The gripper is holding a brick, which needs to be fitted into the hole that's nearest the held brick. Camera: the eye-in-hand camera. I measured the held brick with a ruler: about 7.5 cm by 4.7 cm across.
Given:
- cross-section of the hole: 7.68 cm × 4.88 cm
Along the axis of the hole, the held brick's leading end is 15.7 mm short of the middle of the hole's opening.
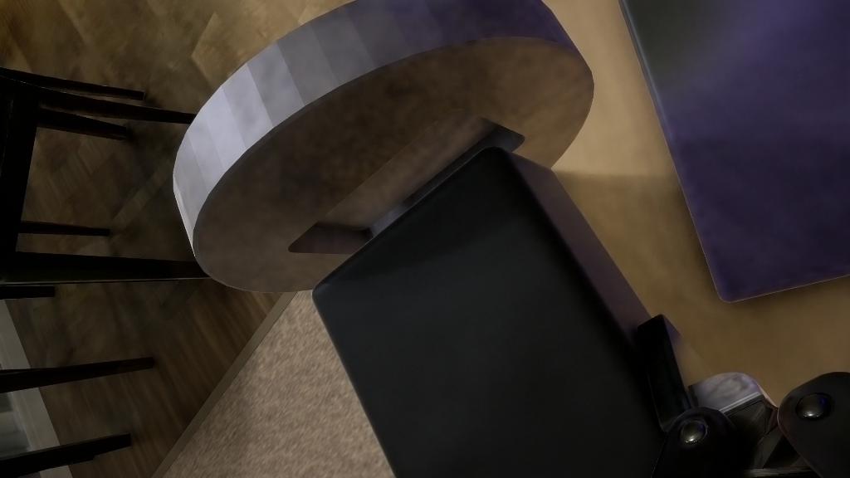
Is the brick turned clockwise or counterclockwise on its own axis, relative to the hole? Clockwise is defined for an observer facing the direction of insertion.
clockwise
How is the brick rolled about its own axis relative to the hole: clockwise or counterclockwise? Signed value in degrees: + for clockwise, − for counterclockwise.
3
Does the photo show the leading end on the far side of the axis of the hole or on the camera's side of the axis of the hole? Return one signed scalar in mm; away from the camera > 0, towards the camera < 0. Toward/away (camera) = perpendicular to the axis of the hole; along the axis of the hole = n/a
-7.7
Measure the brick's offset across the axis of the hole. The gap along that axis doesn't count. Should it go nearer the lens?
No
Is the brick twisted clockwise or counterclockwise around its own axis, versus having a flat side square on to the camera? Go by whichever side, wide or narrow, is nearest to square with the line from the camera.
counterclockwise
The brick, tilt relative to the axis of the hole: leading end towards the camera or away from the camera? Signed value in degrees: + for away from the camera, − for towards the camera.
-1
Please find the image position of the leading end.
(428, 224)
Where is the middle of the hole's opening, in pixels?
(407, 194)
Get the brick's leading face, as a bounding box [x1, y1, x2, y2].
[305, 138, 546, 288]
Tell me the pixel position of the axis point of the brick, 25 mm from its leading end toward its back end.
(467, 293)
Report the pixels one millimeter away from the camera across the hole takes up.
1.2
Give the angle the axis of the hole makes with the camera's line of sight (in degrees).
66
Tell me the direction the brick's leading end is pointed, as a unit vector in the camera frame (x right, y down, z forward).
[-0.46, -0.83, 0.31]
